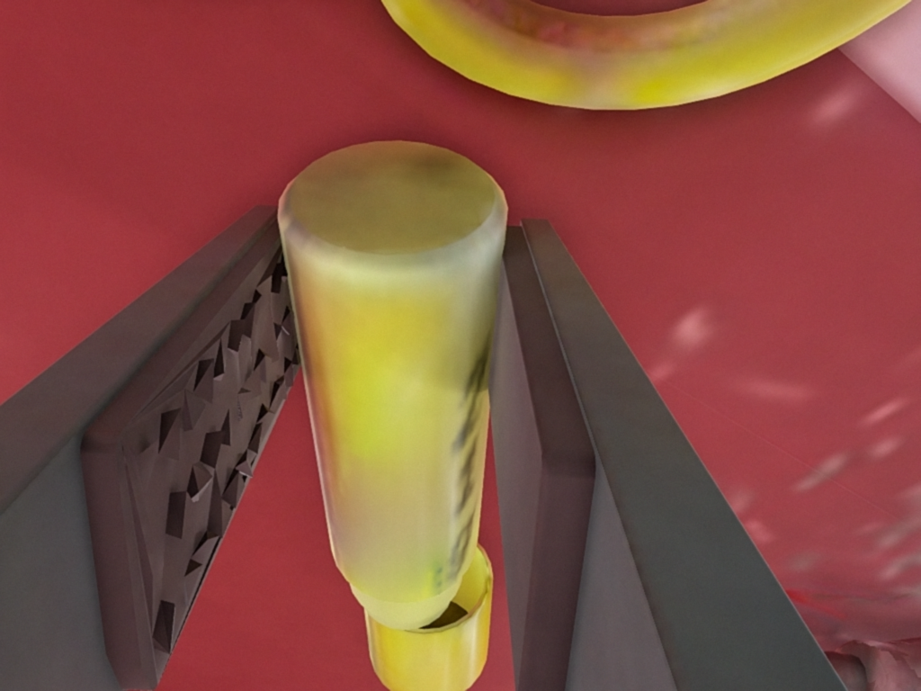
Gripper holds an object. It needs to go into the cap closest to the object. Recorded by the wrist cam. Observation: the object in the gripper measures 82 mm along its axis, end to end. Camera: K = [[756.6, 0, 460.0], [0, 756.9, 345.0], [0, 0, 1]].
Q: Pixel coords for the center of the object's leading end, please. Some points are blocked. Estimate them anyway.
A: (406, 583)
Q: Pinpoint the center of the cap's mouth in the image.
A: (427, 575)
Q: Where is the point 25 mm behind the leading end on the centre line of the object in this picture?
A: (403, 504)
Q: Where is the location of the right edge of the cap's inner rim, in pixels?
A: (484, 572)
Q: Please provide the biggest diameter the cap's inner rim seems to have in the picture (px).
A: 116
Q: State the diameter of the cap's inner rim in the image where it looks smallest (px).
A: 99
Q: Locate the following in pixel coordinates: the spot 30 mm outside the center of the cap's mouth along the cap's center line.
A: (424, 467)
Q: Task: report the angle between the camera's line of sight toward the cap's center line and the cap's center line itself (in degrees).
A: 33.4
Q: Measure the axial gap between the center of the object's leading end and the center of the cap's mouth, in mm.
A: 1.2
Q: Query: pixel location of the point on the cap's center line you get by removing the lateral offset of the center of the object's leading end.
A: (427, 572)
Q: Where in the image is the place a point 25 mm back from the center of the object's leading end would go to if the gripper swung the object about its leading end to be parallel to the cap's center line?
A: (401, 494)
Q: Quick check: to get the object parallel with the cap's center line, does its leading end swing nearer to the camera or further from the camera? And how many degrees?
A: 4.5 degrees nearer
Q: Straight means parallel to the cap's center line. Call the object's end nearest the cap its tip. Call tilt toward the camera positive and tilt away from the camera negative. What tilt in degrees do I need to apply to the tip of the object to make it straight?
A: +4.5°
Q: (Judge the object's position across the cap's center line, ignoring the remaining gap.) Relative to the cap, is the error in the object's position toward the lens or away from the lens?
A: Toward the lens
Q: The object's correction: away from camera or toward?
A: Away from the camera.
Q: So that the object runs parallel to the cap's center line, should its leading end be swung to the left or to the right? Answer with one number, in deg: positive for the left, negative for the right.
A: -0.7
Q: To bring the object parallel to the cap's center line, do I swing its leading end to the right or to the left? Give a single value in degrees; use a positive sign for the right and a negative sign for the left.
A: 0.7
